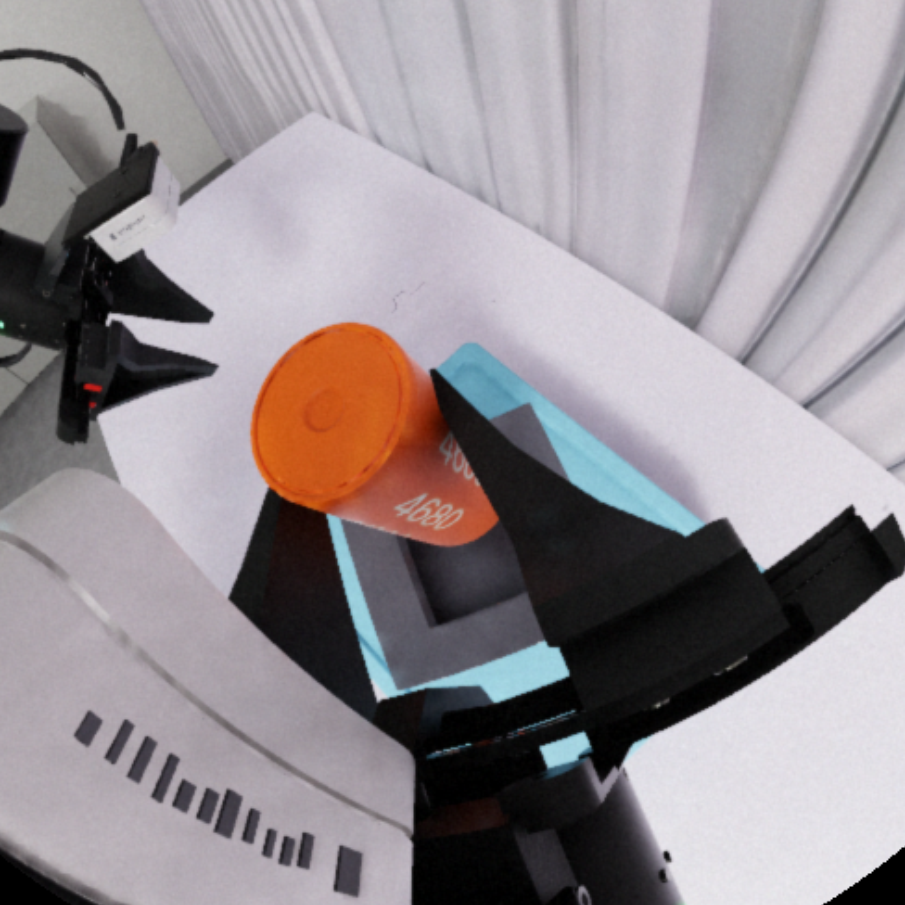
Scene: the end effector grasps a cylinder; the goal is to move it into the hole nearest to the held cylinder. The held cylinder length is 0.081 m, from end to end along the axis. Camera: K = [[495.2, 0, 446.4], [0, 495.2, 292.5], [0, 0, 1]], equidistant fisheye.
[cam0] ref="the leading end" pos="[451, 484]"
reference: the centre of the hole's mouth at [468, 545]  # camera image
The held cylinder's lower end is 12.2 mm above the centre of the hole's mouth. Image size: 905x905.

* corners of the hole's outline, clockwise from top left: [386, 509], [504, 462], [558, 578], [429, 629]
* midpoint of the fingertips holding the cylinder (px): [367, 422]
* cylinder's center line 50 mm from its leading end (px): [385, 446]
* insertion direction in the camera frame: [0.18, 0.59, 0.79]
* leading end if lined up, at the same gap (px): [463, 541]
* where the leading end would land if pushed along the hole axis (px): [456, 491]

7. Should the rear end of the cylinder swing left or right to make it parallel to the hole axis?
right

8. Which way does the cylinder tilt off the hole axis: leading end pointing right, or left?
right

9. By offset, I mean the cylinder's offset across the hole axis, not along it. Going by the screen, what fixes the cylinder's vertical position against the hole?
Bring it lower

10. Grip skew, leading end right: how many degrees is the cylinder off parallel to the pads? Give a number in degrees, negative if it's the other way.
0

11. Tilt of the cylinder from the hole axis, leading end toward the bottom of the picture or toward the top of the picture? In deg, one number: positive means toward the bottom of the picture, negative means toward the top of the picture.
-1
